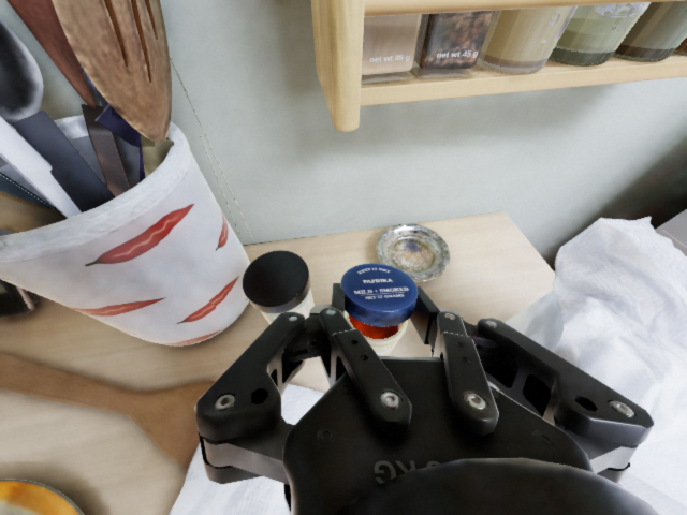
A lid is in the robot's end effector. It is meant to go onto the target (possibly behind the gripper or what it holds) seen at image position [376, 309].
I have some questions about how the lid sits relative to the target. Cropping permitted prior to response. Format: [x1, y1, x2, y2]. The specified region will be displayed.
[290, 220, 430, 360]
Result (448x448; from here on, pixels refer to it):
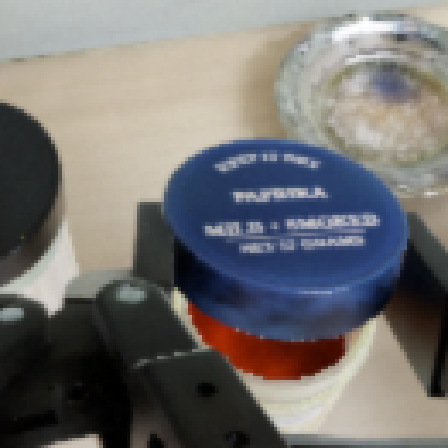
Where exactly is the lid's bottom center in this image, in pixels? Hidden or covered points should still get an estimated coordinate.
[276, 249]
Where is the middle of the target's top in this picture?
[275, 285]
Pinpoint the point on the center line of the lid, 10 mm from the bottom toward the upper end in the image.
[282, 213]
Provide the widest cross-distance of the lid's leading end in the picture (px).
242
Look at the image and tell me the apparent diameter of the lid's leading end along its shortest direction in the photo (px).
158
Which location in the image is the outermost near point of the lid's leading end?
[248, 334]
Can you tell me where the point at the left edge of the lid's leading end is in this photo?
[164, 222]
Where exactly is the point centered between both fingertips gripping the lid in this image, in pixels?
[271, 241]
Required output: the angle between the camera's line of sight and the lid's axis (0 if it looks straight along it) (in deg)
49
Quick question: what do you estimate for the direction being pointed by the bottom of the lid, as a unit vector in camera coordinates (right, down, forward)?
[-0.05, 0.85, 0.53]
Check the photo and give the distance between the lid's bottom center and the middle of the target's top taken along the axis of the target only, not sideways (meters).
0.0116
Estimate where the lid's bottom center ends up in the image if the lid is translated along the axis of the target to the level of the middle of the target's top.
[270, 272]
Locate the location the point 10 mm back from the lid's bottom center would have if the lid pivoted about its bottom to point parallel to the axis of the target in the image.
[282, 228]
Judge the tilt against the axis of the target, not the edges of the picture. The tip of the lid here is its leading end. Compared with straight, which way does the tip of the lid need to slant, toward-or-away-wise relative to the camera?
Away from the camera
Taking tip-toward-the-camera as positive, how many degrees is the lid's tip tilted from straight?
22 degrees
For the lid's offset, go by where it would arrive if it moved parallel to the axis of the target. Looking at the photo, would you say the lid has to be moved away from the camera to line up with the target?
No
